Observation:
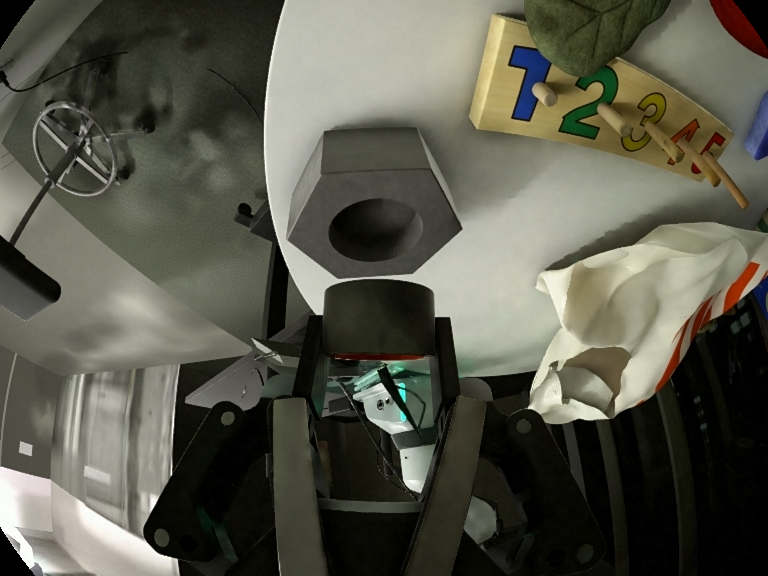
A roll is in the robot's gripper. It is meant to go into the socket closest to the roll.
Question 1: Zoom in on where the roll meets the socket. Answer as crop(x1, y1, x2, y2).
crop(200, 120, 490, 410)
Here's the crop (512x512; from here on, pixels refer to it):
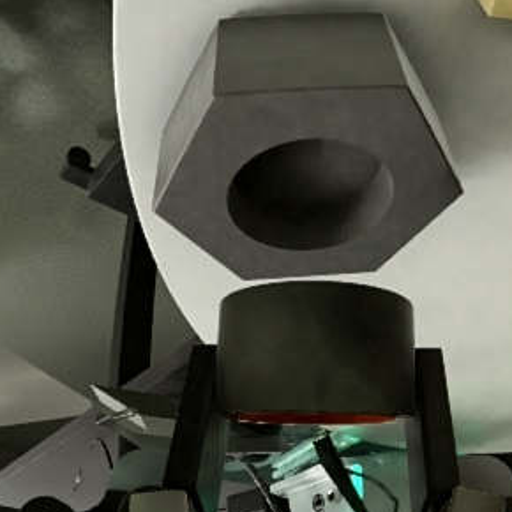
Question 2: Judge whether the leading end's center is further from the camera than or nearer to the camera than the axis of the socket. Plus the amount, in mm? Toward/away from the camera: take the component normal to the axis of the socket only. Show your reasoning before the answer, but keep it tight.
Leading end at [316, 309], socket at [310, 200]
Gap along the axis ≈ 35.9 mm
Pushed straight in, it lands at [304, 195]
Its miss has a component of 5.3 px nearer to the camera
Scale that way ≈ 2.4 px/mm
Offset = 5.3 / 2.4 = 2.2 mm
Answer: 2.2 mm nearer
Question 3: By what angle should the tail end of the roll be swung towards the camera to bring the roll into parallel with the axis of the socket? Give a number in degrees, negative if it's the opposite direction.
15
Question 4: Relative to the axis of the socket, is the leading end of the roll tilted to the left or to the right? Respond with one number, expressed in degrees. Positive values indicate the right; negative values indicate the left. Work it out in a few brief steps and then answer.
Leading end at [316, 309]
20 mm back along its center line: [315, 393]
If it were straight, that would be at [324, 387]
The difference has a component of 10.5 px to the left
At about 4.46 px/mm, that's 10.5 / 4.46 = 2.4 mm
Its tail end leans asin(2.4 / 20) = 7° that way, so its leading end points to the right
Answer: 7
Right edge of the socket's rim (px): [393, 192]
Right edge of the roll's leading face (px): [412, 309]
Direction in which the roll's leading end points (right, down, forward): [0.01, -0.96, 0.29]
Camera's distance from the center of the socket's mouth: 15.3 cm
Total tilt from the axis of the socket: 16°
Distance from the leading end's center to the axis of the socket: 2.6 mm
